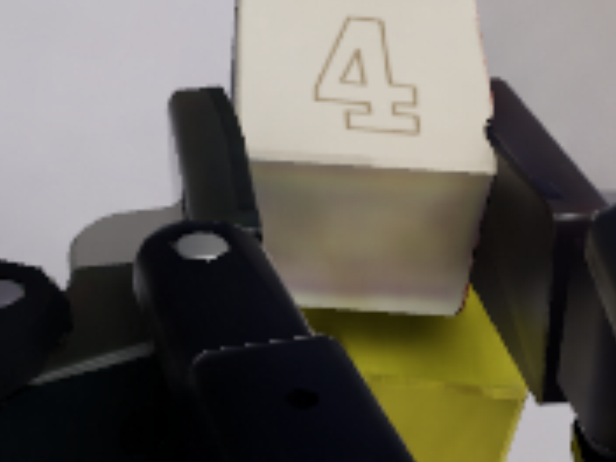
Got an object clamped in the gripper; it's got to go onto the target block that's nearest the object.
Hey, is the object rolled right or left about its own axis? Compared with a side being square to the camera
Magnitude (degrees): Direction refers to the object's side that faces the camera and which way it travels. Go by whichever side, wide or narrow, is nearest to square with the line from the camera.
Right, 10°
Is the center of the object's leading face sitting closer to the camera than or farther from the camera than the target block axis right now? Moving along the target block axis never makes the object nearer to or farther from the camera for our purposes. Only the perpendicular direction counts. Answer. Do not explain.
Farther
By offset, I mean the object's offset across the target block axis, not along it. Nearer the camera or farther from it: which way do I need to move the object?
Nearer the camera.
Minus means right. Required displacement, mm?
-10.0 mm
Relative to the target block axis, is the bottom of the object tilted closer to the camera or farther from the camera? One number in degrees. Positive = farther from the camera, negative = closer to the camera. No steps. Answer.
3
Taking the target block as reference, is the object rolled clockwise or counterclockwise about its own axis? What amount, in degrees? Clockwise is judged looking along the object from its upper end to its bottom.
Counterclockwise, 4°
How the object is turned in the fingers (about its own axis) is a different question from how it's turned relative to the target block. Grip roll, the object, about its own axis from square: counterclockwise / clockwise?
Clockwise
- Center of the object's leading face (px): (337, 214)
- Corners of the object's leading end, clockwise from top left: (226, 121), (439, 132), (463, 320), (222, 306)
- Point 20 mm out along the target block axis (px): (427, 178)
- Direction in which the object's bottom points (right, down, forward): [-0.01, 0.76, 0.65]
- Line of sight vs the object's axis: 38°
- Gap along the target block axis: 6.6 mm
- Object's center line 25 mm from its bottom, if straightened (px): (360, 76)
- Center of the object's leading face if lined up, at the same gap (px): (411, 249)
